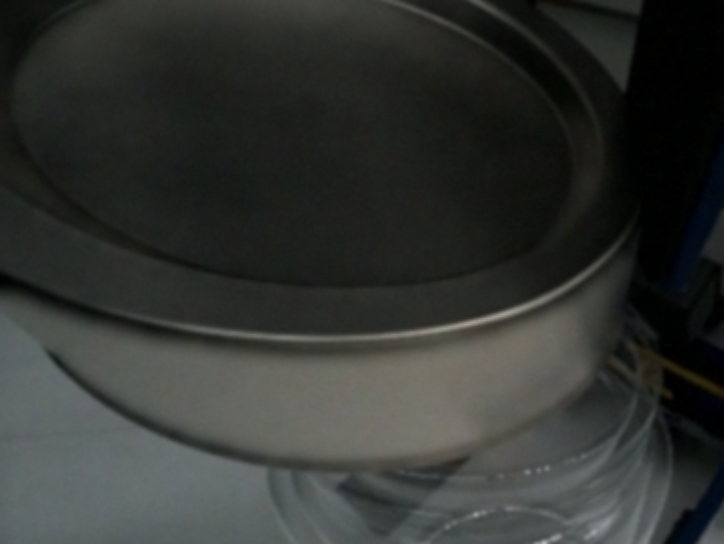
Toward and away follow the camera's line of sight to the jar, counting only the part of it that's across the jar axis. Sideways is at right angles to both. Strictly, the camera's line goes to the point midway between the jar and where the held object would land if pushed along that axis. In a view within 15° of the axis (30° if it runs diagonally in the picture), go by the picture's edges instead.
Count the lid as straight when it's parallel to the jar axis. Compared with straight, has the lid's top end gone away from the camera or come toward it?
Toward

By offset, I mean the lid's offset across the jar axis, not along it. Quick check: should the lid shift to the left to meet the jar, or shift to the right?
It should shift to the right.

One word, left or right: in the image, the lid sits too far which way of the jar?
left

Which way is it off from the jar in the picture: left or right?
Left

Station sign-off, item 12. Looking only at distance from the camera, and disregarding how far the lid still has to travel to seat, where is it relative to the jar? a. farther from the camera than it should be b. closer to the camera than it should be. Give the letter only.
a

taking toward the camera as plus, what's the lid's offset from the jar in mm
-7.9 mm

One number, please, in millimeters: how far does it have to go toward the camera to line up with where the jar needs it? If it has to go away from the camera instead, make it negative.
+7.9 mm
